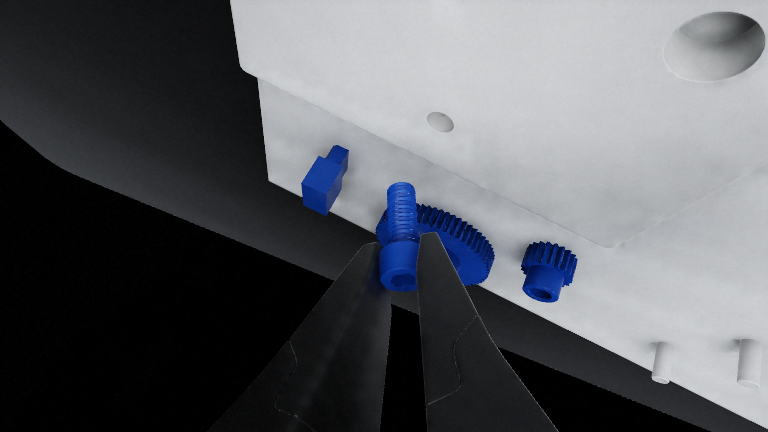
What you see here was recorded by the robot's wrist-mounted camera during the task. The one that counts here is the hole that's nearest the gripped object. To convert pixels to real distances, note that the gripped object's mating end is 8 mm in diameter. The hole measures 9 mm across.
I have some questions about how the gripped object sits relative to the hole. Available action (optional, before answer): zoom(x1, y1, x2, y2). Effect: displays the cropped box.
zoom(240, 70, 510, 340)
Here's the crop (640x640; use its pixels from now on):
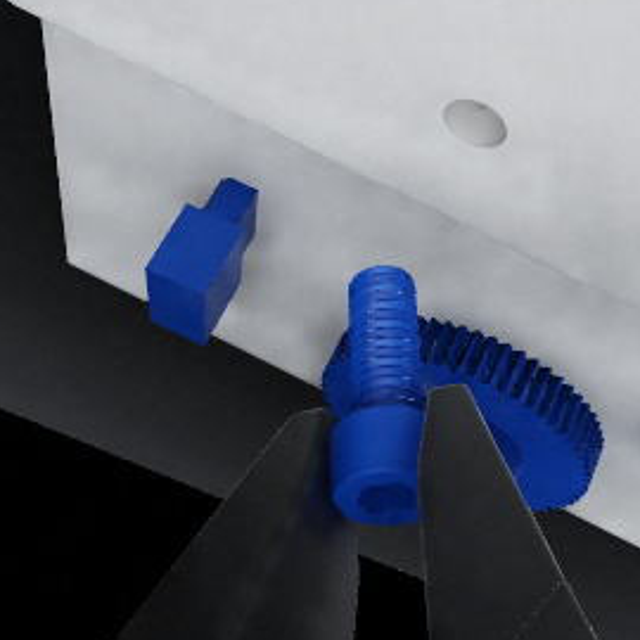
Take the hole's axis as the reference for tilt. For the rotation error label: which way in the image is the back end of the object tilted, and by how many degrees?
Right, 23°
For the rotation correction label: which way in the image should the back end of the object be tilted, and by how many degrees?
Left, 23°
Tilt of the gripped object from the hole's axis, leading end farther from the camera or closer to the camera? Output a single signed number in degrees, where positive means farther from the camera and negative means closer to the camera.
12
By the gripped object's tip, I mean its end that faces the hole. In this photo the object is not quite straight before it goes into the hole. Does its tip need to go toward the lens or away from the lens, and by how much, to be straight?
Toward the lens, 12°
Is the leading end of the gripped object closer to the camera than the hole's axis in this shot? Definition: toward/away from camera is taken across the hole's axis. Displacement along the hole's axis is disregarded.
Yes
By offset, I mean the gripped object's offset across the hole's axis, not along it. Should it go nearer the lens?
No
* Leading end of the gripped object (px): [382, 286]
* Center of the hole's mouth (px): [474, 125]
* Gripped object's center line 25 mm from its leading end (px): [389, 473]
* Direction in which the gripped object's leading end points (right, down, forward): [-0.01, -0.82, 0.58]
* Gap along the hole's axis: 31.6 mm
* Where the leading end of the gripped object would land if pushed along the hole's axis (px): [477, 99]
